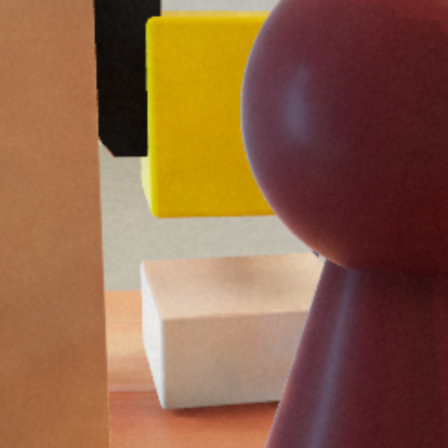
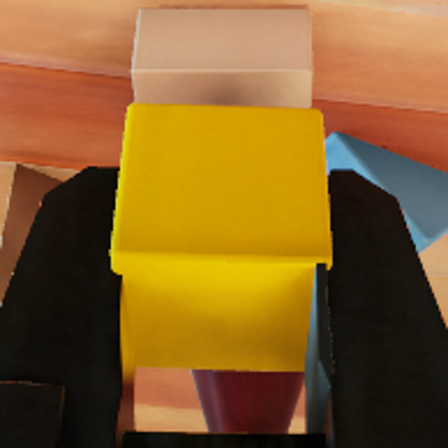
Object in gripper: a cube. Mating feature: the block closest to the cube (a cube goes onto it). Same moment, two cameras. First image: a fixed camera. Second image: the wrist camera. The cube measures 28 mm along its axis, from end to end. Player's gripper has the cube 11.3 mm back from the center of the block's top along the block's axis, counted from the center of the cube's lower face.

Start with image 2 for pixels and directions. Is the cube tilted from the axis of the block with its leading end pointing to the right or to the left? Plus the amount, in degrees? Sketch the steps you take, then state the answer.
Leading end at (223, 166)
20 mm back along its center line: (220, 272)
If it were straight, that would be at (219, 279)
The difference has a component of 1.1 px to the right
At about 7.06 px/mm, that's 1.1 / 7.06 = 0.2 mm
Its tail end leans asin(0.2 / 20) = 1° that way, so its leading end points to the left
Answer: left, 1°
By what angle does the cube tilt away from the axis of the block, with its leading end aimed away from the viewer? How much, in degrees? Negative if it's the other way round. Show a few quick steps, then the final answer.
If it were straight, the cube would be seen about 54° from end-on
It's seen about 49° from end-on
Its tail end leans 54 - 49 = 5° toward the viewer, so its leading end points away from the viewer
Answer: 5
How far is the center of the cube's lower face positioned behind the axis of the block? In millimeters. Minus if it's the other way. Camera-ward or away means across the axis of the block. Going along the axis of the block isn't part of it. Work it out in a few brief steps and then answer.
Image 2: leading end at (223, 166), block at (223, 128)
Image 1: leading end at (239, 202), block at (243, 282)
Let g be the gap along the axis, d the offset away from image 2's camera, and s the offset to the right in image 2
s ≈ 0.2 mm
In image 2 it looks 5.9 mm out along the axis: 0.79 g + 0.62 d = 5.9
In image 1 it looks 12.3 mm out along the axis: 0.95 g - 0.3 d + 0.03 s = 12.3
Solving: g = 11.4 mm, d = -5.0 mm
Answer: -5.0
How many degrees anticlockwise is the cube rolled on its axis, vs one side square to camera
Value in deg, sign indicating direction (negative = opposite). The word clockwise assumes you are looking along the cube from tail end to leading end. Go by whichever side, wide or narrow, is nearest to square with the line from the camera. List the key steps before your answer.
Across its leading end, its midline runs from (131, 163) to (314, 169)
Square to the camera, that would run from (131, 163) to (314, 168)
So it's rolled about 0°
Answer: 0
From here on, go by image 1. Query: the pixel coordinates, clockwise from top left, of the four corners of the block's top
(139, 260), (315, 251), (356, 306), (158, 318)
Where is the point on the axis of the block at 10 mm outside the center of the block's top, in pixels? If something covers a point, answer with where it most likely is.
(242, 218)
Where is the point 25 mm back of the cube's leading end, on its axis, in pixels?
(238, 36)
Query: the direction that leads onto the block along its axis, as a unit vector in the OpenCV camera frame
[-0.03, 0.95, 0.31]
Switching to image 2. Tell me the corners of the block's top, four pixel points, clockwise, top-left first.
(129, 70), (314, 72), (307, 179), (144, 177)
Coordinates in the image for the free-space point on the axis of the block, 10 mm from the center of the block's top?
(221, 178)
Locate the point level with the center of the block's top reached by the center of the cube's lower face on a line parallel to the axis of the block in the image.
(225, 110)
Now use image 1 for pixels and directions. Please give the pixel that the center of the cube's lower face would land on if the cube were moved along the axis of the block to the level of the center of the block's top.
(240, 272)
